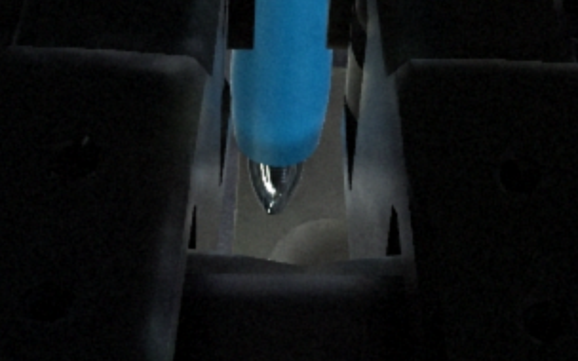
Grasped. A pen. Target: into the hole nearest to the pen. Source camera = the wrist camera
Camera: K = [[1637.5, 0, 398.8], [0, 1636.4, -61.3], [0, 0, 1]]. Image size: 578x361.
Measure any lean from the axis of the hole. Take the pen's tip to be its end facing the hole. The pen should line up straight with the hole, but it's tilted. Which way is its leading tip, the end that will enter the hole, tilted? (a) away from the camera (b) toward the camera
b

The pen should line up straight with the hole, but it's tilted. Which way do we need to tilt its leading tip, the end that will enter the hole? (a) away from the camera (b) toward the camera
a

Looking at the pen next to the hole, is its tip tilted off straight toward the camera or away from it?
Its tip is tilted off toward the camera.

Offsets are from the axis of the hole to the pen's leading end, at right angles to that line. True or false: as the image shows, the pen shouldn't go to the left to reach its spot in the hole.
True

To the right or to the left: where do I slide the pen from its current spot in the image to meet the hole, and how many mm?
To the right, 7 mm

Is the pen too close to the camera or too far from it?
Too far
